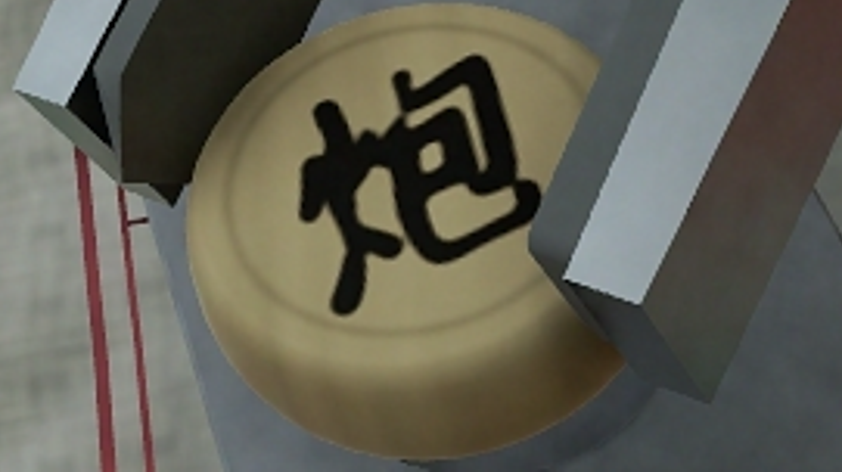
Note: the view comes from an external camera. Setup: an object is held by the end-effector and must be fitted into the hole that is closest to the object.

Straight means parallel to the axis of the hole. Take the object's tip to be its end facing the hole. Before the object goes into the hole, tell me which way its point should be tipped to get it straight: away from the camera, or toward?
Away
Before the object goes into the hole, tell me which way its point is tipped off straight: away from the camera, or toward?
Toward
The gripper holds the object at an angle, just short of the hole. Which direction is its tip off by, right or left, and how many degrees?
Right, 7 degrees
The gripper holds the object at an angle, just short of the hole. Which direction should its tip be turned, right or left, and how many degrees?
Left, 7 degrees
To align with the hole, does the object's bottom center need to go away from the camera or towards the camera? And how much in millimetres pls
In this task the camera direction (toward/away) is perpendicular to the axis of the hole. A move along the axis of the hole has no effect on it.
Away, 13.3 mm
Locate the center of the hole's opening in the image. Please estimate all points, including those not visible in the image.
(479, 290)
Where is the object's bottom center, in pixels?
(443, 275)
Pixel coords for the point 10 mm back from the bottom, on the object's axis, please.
(410, 179)
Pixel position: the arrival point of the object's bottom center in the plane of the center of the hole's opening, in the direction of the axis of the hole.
(470, 458)
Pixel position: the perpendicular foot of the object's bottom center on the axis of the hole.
(456, 95)
